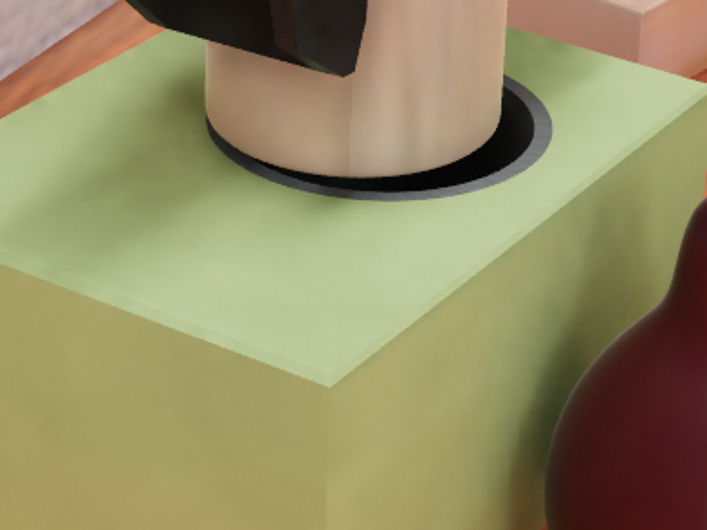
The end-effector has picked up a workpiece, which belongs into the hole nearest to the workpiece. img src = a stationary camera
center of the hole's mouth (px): (379, 119)
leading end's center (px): (353, 112)
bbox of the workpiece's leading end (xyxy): [205, 50, 500, 180]
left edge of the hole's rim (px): (224, 114)
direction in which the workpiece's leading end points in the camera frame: [-0.05, 0.92, 0.40]
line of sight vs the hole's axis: 64°
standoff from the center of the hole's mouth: 0.9 mm
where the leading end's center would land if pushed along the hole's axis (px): (352, 120)
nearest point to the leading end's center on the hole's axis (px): (380, 111)
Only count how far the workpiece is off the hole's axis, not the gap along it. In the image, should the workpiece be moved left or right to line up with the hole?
Right
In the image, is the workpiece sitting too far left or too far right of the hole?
Left
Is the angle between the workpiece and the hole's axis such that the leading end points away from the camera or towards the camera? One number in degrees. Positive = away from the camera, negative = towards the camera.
0
